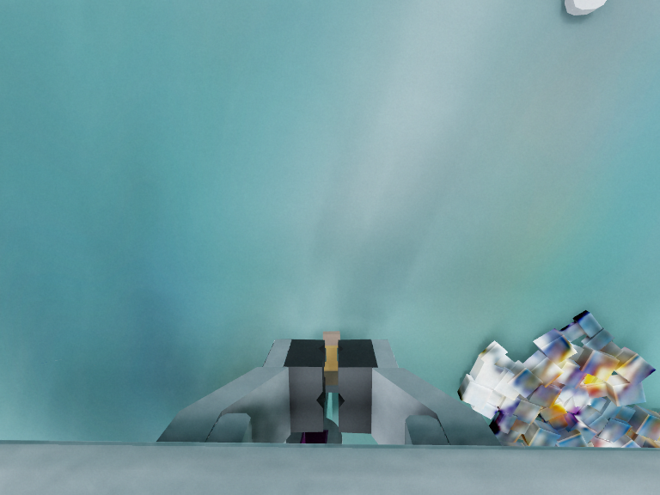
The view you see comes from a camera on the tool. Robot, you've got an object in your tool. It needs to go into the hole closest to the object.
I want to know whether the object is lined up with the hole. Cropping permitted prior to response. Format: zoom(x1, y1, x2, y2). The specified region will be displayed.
zoom(250, 305, 440, 495)
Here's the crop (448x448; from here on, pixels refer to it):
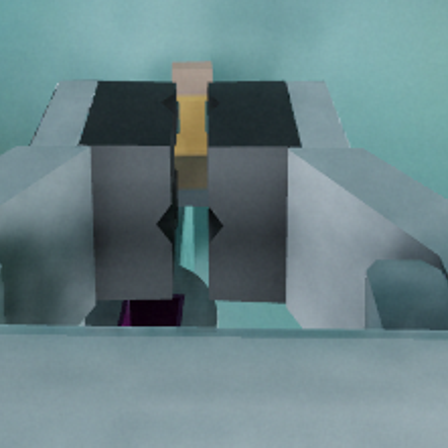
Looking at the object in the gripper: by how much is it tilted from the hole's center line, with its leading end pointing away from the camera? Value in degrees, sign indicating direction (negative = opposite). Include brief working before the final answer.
If it were straight, the object would be seen about 49° from end-on
It's seen about 54° from end-on
Its back end leans 54 - 49 = 5° further from the camera, so its leading end points nearer to the camera
Final answer: -5
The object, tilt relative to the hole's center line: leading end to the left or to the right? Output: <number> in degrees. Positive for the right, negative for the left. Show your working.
Leading end at [193, 195]
10 mm back along its center line: [192, 122]
If it were straight, that would be at [192, 126]
The difference has a component of 0.3 px to the right
At about 8.1 px/mm, that's 0.3 / 8.1 = 0.0 mm
Its back end leans asin(0.0 / 10) = 0° that way
Final answer: 0
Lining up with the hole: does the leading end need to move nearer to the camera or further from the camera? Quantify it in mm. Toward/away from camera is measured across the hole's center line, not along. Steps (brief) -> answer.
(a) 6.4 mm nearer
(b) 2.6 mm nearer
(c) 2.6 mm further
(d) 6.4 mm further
Leading end at [193, 195], hole at [151, 314]
Gap along the axis ≈ 11.5 mm
Pushed straight in, it lands at [194, 269]
Its miss has a component of 43.5 px further from the camera
Scale that way ≈ 6.81 px/mm
Offset = 43.5 / 6.81 = 6.4 mm
Final answer: a
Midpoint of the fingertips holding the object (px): [193, 127]
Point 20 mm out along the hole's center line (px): [146, 174]
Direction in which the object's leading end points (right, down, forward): [0.01, 0.99, 0.17]
